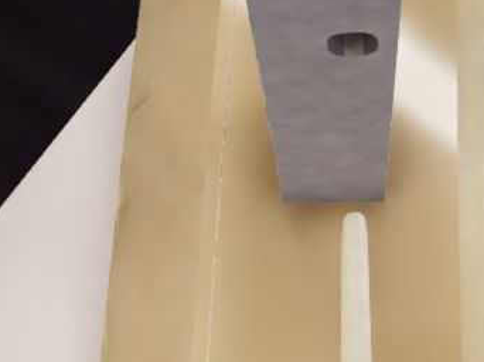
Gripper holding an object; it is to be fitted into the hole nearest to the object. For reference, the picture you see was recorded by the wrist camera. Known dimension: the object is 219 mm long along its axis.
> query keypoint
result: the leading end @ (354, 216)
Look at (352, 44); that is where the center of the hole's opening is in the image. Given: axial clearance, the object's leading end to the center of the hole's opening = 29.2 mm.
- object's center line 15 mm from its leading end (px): (355, 307)
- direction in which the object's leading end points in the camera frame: [-0.01, -0.78, 0.63]
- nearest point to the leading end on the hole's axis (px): (355, 220)
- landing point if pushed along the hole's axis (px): (351, 39)
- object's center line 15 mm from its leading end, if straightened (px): (356, 318)
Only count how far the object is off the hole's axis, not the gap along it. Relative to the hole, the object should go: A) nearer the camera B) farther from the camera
B
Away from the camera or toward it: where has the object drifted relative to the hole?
Toward it
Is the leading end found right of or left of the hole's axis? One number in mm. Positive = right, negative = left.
0
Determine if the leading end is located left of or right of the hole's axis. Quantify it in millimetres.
0 mm
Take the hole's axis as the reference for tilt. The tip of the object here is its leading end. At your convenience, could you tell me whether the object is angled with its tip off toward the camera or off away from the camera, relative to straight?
Away
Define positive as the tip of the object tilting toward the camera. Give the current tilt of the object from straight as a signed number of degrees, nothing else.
-15
